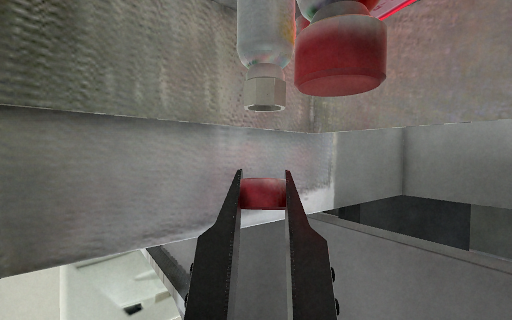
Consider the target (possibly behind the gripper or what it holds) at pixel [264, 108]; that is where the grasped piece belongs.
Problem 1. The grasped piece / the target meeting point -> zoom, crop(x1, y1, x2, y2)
crop(170, 60, 330, 220)
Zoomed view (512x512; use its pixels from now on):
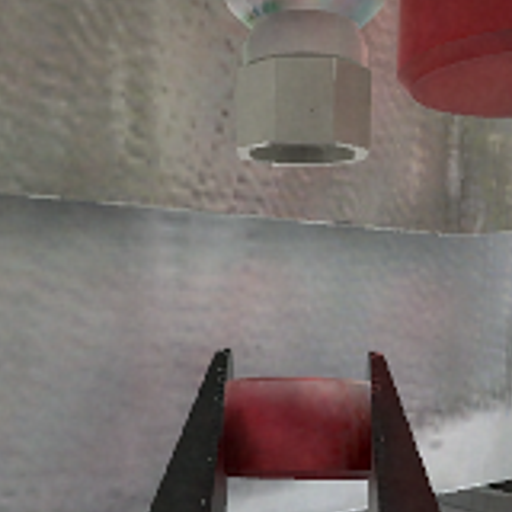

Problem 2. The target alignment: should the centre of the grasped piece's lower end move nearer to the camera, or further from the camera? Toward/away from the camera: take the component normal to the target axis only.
Nearer

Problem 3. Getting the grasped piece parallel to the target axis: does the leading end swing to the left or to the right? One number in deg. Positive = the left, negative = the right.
0

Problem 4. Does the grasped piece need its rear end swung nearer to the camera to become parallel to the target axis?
No
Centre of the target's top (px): [301, 154]
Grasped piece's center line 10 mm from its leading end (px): [298, 455]
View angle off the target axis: 79°
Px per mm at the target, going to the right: 7.8
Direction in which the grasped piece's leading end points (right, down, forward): [0.01, -0.98, 0.18]
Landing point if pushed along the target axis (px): [302, 167]
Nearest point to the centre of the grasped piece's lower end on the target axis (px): [298, 392]
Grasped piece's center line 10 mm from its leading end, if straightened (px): [297, 454]
